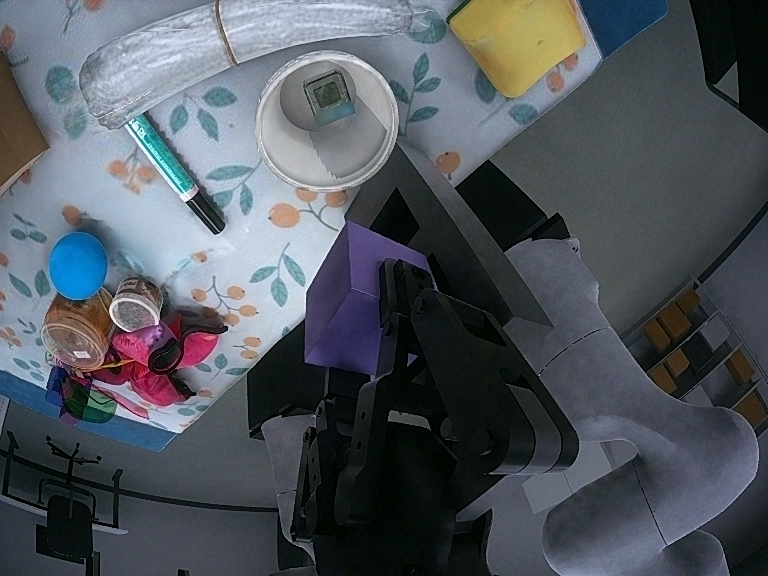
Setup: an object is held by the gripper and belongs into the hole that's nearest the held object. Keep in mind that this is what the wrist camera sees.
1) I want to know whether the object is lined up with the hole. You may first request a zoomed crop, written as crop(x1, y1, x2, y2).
crop(250, 200, 500, 450)
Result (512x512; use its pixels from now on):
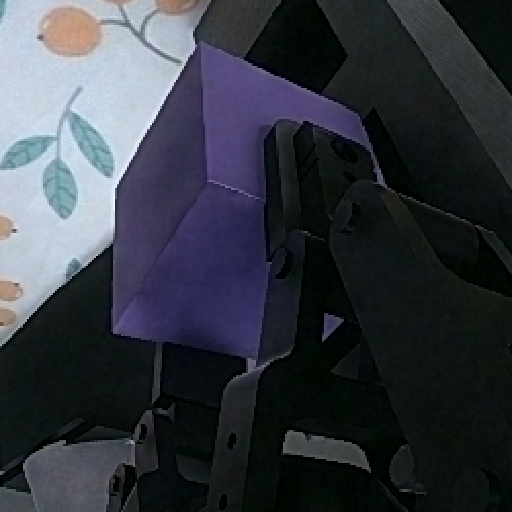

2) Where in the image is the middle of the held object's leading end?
[332, 239]

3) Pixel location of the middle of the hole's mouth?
[347, 243]

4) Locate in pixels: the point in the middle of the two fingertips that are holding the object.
[251, 236]

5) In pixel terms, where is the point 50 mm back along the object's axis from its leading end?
[152, 185]

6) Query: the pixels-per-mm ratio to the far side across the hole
2.3

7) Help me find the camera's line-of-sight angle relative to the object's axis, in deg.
59.4°

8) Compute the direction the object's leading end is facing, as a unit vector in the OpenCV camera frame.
[0.86, 0.28, 0.41]

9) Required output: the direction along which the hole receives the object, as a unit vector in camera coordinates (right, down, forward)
[0.83, 0.21, 0.52]

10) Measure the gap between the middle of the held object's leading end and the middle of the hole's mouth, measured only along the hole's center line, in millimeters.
5 mm

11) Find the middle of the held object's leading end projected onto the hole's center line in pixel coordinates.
[332, 240]

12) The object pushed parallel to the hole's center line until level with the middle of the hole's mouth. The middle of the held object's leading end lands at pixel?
[347, 242]

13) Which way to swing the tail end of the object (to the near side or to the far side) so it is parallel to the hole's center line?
near side

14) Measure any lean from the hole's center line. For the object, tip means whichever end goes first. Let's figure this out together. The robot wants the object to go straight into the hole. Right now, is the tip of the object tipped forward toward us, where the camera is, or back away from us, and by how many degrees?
Forward toward us, 6.6 degrees.

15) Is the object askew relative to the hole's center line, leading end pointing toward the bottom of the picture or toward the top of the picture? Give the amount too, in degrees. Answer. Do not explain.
down, 3.9°

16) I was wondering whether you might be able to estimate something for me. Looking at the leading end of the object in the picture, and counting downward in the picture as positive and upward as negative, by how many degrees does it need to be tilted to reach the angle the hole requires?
-3.9°
